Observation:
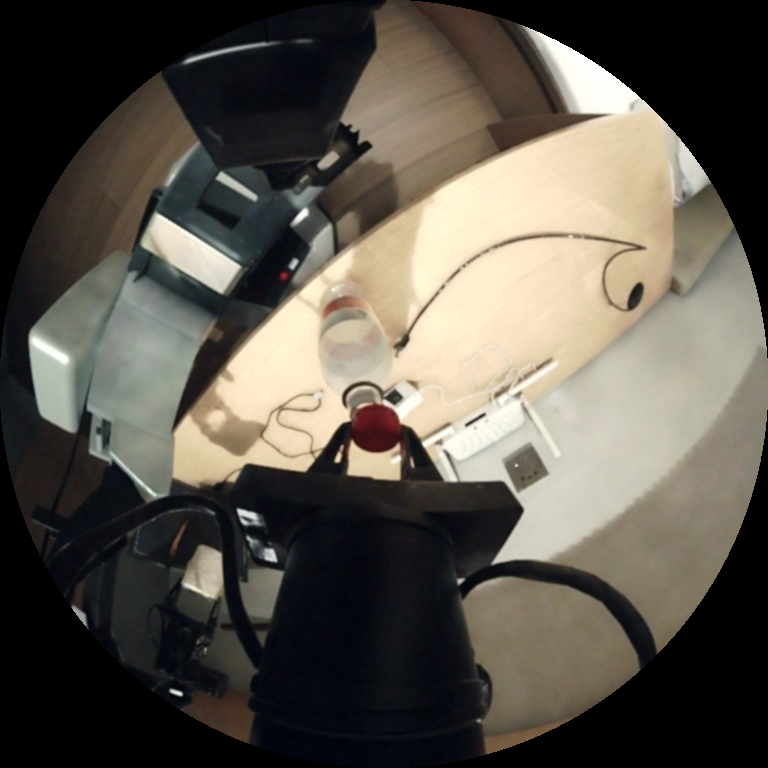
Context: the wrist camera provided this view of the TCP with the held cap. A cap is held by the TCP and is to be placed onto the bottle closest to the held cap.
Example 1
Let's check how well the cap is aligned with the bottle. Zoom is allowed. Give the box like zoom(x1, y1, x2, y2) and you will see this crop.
zoom(320, 350, 420, 450)
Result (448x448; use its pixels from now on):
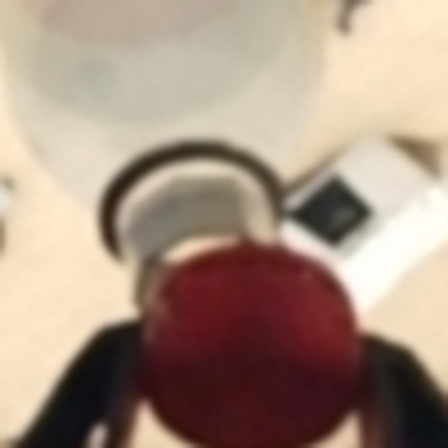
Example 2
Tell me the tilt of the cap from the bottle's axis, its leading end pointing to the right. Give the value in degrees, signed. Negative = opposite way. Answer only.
12
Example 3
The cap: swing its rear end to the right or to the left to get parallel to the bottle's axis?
Right
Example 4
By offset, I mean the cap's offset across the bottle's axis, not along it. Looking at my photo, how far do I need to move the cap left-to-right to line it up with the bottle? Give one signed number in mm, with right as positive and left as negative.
-5.8 mm
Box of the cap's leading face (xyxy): [148, 241, 359, 381]
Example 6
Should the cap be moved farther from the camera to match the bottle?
Yes
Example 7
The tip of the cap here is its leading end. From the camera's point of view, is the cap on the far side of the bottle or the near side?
The near side
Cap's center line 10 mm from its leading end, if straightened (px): x=266, y=369
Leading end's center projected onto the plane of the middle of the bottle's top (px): x=233, y=234
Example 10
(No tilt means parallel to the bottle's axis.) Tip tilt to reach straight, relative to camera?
3° toward the camera.
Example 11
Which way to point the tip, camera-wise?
Toward the camera.
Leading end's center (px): x=253, y=315
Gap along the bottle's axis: 16.6 mm
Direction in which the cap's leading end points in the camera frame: [0.01, -0.65, 0.76]
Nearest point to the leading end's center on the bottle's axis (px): x=225, y=366
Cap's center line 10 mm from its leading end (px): x=250, y=369
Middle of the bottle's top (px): x=207, y=285
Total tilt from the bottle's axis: 13 degrees
